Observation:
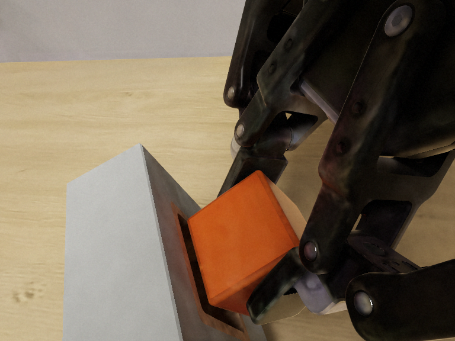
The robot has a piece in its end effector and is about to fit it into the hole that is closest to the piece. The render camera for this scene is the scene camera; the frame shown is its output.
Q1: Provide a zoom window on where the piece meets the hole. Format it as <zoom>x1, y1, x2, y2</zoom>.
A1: <zoom>100, 101, 340, 341</zoom>
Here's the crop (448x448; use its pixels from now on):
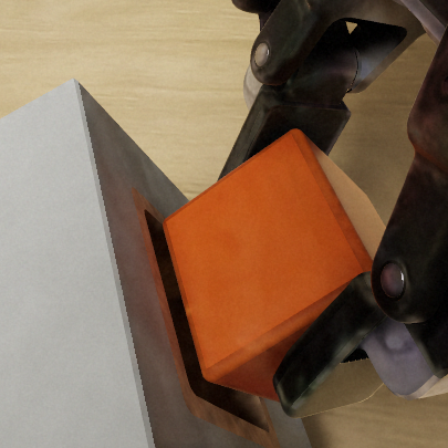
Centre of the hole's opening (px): [207, 322]
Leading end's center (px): [228, 316]
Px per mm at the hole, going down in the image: 4.6

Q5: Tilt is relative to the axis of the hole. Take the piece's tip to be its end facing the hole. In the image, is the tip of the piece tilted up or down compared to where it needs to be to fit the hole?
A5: down
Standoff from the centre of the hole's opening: 4.0 mm
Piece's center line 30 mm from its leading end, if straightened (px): [344, 257]
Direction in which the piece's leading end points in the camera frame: [-0.79, 0.57, 0.23]
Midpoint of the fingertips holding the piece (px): [275, 295]

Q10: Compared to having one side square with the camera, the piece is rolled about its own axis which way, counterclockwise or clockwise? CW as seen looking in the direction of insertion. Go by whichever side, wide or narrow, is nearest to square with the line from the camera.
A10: Clockwise

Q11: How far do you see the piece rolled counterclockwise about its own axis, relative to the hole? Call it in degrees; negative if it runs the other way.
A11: -1
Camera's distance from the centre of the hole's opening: 14.3 cm

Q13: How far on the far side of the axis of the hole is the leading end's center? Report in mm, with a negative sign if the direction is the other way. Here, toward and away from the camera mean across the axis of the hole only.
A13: +3.1

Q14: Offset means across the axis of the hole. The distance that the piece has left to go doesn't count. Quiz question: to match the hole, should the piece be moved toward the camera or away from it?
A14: Toward it

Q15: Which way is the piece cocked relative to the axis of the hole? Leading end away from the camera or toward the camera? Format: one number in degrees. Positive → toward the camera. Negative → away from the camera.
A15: -10

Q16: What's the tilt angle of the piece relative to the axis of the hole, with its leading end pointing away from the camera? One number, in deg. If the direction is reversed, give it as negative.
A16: +10

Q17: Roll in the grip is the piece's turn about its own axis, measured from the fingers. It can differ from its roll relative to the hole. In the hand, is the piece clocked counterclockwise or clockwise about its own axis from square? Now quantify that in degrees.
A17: Counterclockwise, 1°
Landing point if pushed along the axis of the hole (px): [213, 324]
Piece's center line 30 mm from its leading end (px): [336, 249]
